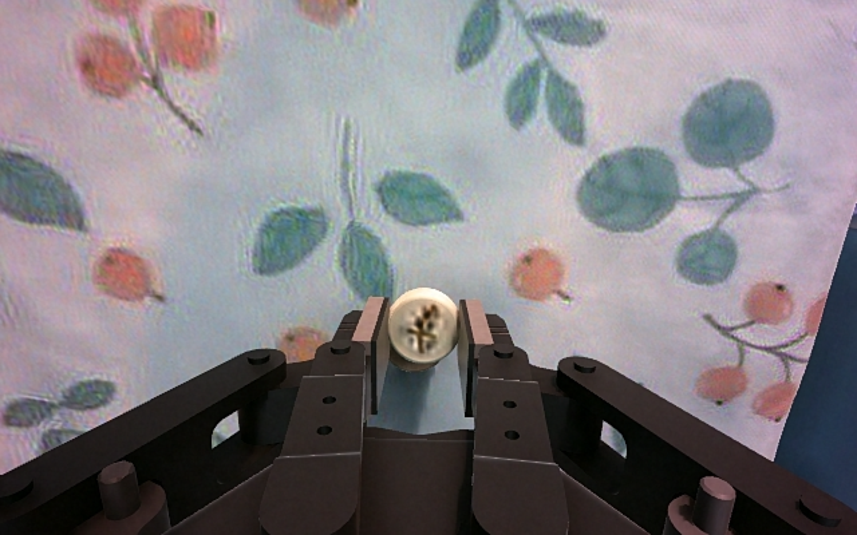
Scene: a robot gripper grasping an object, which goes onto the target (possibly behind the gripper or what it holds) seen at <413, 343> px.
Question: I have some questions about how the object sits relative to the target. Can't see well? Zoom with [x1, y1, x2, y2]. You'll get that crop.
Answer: [300, 220, 500, 420]
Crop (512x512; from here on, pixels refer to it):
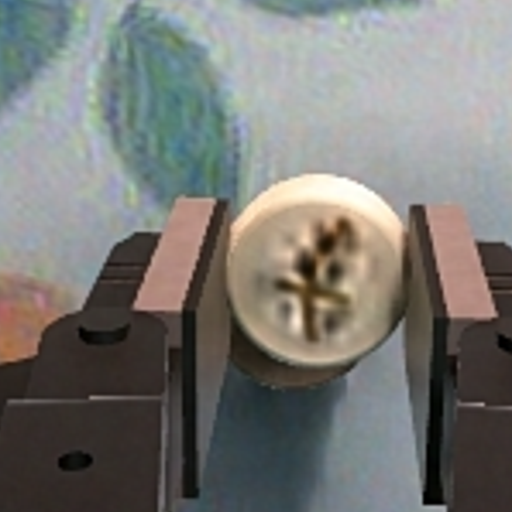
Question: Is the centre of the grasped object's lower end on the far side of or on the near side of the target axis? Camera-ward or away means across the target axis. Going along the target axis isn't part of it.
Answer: Near side
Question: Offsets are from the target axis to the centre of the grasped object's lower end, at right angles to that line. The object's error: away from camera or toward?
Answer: Toward the camera.
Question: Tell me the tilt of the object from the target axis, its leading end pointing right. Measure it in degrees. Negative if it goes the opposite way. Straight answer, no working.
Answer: 0
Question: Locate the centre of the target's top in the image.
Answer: [292, 316]
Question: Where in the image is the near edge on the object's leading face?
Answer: [330, 173]
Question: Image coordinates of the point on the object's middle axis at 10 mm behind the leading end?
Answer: [317, 283]
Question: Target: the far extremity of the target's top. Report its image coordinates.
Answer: [283, 393]
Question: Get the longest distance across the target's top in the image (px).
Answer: 170
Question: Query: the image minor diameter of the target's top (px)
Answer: 154
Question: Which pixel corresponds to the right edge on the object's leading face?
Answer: [408, 269]
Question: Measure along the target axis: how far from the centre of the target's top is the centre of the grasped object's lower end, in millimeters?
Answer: 3.2 mm
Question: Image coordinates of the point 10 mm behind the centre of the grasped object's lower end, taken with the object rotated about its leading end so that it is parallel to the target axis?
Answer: [316, 288]
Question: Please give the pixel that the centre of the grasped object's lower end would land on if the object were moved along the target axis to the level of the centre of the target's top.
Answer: [320, 249]
